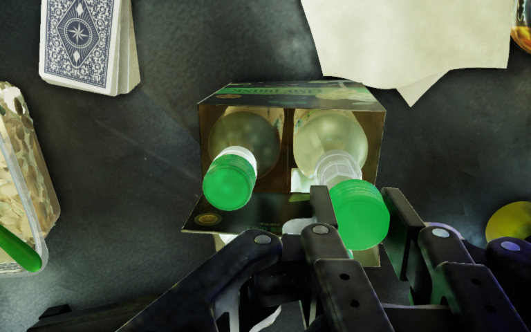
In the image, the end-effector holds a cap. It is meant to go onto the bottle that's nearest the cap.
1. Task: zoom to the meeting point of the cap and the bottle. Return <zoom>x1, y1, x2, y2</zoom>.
<zoom>280, 130, 380, 230</zoom>
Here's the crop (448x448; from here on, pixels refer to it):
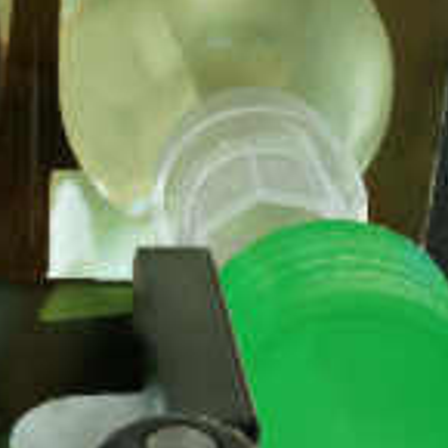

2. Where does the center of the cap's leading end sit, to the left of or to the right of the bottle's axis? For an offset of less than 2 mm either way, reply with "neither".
Right

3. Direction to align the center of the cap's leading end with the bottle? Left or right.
Left

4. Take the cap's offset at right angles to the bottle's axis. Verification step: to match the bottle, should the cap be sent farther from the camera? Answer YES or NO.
YES

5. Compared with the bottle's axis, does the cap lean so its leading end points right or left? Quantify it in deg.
Left, 1 degree

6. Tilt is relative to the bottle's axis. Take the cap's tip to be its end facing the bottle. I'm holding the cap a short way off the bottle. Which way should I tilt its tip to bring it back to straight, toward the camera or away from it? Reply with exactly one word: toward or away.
away

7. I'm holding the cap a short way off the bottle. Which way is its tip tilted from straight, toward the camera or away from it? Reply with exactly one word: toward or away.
toward

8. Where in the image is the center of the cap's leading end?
(321, 330)

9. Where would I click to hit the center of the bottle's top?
(274, 273)

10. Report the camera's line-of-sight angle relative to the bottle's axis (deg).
25 degrees

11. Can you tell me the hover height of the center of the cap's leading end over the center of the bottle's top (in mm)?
21.6 mm

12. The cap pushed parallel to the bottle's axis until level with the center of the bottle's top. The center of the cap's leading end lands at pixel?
(295, 244)

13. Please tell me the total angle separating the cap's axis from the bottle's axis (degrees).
2 degrees
